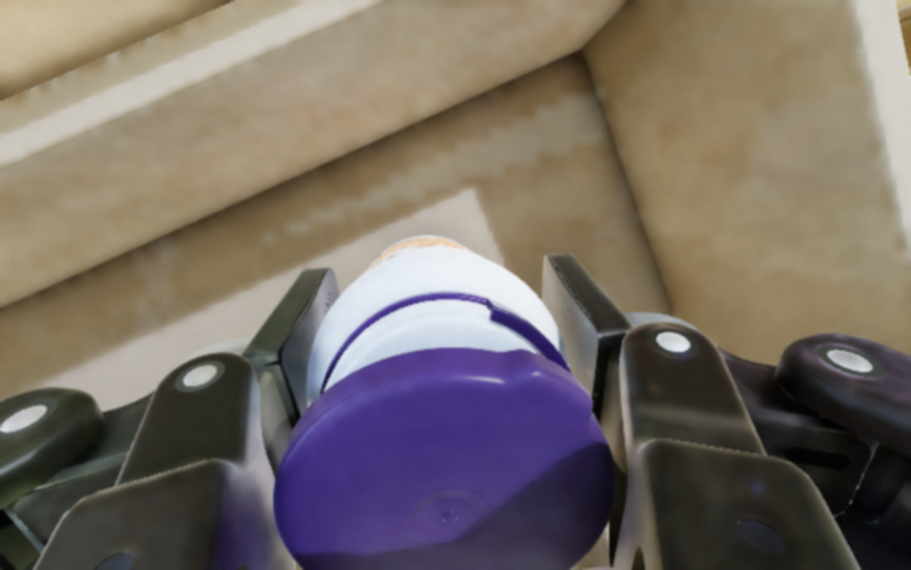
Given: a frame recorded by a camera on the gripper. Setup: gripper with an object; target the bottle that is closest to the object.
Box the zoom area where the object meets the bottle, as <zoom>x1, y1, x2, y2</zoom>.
<zoom>230, 90, 710, 570</zoom>
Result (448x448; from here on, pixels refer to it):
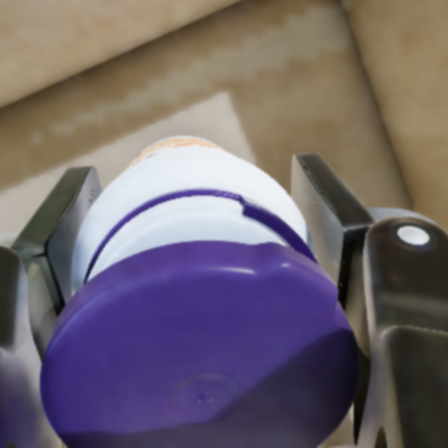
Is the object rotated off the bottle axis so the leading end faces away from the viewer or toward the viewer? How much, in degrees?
15 degrees toward
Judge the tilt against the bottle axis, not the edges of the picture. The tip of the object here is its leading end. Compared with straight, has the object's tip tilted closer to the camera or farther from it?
Closer to the camera.
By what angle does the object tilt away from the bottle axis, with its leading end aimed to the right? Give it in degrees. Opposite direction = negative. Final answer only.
4
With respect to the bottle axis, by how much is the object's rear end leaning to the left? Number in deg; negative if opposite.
4
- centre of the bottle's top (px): (205, 329)
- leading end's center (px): (205, 361)
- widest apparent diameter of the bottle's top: 233 px
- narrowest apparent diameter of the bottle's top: 213 px
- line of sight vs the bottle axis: 31 degrees
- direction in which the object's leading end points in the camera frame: [-0.07, -0.41, 0.91]
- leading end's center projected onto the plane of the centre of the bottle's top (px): (200, 330)
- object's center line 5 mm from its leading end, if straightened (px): (209, 388)
